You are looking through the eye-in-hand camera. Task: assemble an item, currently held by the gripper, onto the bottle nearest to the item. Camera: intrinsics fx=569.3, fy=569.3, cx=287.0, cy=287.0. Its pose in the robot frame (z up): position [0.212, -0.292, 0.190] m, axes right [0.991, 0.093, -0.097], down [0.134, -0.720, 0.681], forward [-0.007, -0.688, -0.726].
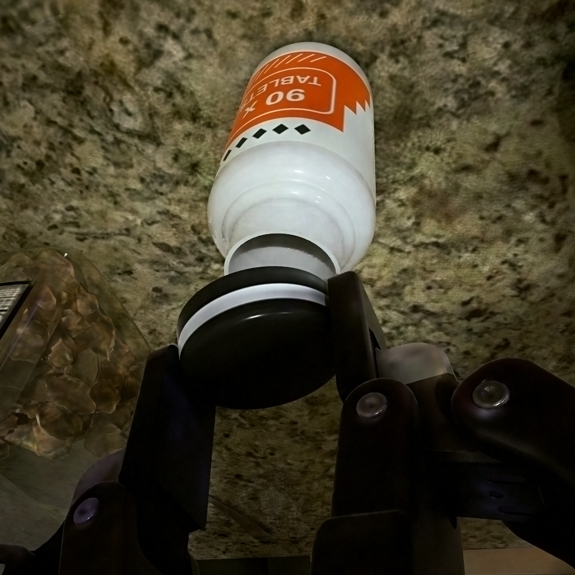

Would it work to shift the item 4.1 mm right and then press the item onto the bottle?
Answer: Not yet. Swing the item's tail end 18° left and 4° toward the camera, pivoting on its leading end. Then make that move, and guide it straight on.
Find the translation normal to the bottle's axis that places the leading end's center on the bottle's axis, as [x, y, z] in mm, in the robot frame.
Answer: [4.2, 1.0, 0.0]
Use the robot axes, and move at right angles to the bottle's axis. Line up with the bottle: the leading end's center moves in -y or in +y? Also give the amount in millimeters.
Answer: 1.0 mm +y
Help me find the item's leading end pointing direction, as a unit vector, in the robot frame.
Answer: [-0.30, 0.08, -0.95]
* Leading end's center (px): (258, 320)
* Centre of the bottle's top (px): (282, 276)
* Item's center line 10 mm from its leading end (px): (265, 353)
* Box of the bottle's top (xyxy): [223, 230, 340, 317]
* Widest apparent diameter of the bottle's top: 118 px
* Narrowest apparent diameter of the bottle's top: 87 px
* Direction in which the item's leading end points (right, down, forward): [-0.20, -0.75, 0.64]
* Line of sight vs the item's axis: 53°
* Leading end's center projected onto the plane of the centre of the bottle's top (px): (266, 277)
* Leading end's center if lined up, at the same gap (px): (275, 320)
